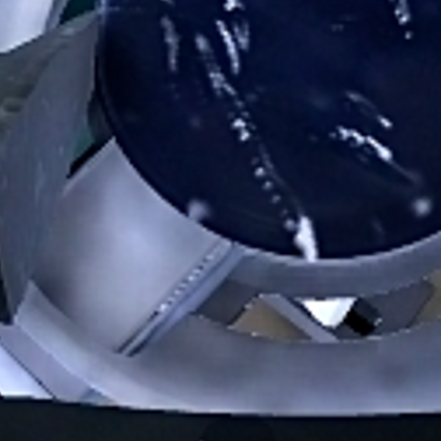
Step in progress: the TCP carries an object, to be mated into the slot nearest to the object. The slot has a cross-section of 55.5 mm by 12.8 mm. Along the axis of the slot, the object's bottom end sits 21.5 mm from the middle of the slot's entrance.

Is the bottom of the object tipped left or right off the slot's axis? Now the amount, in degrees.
0.9 degrees left
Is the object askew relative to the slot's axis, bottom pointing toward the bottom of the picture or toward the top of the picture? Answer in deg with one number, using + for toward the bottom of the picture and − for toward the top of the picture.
1.4
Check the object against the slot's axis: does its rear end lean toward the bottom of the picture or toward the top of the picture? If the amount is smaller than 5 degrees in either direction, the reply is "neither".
neither
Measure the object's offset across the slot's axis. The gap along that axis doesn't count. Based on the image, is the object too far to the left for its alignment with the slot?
Yes
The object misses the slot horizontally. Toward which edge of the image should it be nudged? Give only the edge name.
right
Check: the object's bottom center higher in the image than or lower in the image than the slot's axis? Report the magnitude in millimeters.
0 mm
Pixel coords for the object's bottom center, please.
(287, 278)
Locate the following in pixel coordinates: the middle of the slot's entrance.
(322, 287)
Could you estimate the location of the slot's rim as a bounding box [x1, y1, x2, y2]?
[259, 235, 385, 339]
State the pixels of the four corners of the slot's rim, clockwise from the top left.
(278, 235), (385, 315), (366, 339), (259, 258)
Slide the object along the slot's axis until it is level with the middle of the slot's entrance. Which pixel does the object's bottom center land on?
(286, 288)
